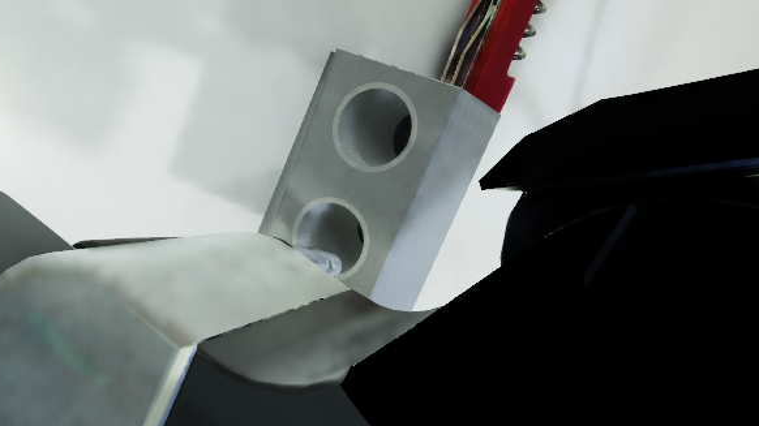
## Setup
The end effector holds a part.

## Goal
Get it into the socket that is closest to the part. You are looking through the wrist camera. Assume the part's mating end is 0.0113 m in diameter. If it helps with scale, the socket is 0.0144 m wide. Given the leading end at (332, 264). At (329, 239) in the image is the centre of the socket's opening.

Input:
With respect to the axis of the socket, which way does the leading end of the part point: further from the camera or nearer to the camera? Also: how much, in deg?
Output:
5° nearer
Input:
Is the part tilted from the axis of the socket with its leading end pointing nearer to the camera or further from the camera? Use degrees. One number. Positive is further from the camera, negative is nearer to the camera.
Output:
-5
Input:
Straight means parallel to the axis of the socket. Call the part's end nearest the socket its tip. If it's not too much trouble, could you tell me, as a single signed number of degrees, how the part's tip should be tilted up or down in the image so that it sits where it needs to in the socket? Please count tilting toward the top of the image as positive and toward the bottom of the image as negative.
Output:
+5°
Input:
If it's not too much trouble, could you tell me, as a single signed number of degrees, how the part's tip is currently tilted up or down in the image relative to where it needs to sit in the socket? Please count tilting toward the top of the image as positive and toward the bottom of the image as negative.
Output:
-5°
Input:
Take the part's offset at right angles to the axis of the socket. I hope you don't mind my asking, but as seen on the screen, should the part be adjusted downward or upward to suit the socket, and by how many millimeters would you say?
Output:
Upward, 5.0 mm
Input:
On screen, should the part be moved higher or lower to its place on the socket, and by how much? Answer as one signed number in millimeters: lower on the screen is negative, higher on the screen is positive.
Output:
+5.0 mm
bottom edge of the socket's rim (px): (337, 275)
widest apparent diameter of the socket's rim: 73 px
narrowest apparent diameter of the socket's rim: 66 px
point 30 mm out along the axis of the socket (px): (245, 255)
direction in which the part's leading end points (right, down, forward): [0.59, 0.00, 0.81]
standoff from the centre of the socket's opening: 0.8 mm
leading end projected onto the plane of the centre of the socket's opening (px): (333, 264)
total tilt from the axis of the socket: 7°
